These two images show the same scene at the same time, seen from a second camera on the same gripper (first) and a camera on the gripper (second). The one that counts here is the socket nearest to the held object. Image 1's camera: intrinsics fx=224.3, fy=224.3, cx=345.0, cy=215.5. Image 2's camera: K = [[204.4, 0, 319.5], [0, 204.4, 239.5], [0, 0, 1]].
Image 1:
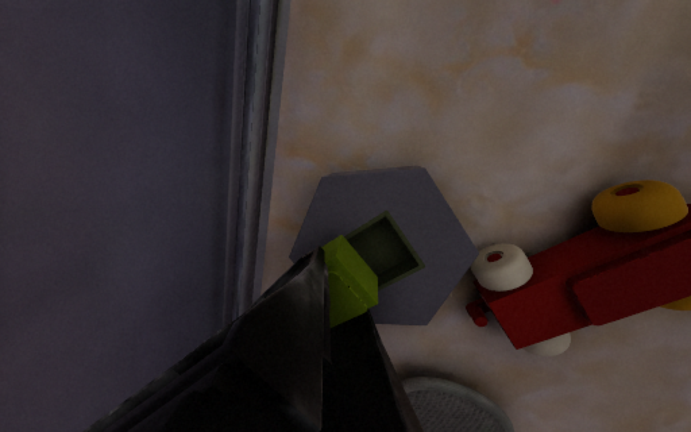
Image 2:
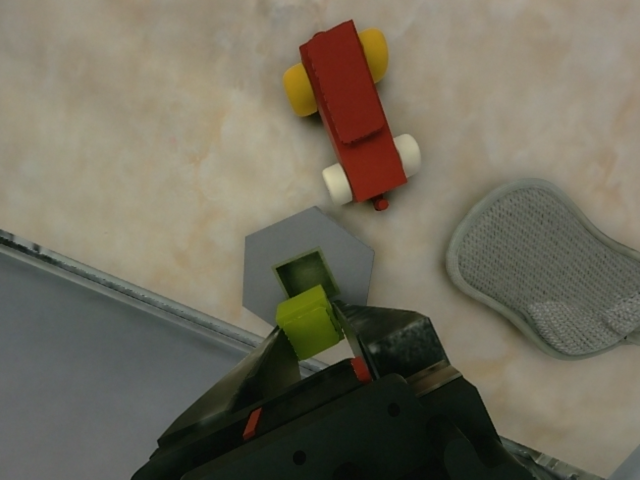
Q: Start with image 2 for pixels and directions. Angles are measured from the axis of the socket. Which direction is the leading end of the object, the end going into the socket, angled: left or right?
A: left
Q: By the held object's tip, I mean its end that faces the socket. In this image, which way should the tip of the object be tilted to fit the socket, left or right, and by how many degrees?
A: Right, 9.2 degrees
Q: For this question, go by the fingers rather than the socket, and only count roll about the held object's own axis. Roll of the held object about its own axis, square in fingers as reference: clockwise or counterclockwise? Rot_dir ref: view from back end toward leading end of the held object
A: Counterclockwise
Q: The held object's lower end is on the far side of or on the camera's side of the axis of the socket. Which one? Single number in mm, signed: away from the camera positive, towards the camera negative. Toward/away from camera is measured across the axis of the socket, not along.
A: 20.9
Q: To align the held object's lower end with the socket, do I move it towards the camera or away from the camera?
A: Towards
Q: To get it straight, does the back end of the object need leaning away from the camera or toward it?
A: Away from the camera
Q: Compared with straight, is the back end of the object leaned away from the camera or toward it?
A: Toward the camera
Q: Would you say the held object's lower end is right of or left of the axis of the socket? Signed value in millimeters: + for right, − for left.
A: 7.3
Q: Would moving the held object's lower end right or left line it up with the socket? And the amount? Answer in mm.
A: Left, 7.3 mm
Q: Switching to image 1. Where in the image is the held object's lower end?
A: (336, 269)
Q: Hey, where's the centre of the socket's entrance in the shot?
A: (376, 255)
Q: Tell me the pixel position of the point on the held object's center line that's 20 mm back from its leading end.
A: (330, 297)
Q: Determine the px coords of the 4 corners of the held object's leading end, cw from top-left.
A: (296, 262), (341, 233), (378, 277), (332, 299)
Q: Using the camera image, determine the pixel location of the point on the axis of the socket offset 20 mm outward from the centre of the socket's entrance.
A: (375, 274)
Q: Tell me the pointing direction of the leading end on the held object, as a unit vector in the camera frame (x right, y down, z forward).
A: [0.11, -0.42, 0.90]
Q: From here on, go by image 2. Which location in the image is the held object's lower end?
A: (309, 313)
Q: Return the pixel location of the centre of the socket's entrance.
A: (305, 280)
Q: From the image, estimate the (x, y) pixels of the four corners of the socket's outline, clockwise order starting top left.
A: (275, 268), (317, 250), (336, 291), (294, 308)
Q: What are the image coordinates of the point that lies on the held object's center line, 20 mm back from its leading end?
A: (311, 330)
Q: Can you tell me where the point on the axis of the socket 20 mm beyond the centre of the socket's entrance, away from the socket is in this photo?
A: (302, 292)
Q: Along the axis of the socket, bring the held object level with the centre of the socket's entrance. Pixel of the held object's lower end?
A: (309, 309)
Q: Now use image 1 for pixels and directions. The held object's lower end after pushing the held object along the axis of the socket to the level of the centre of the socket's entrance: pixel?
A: (338, 264)
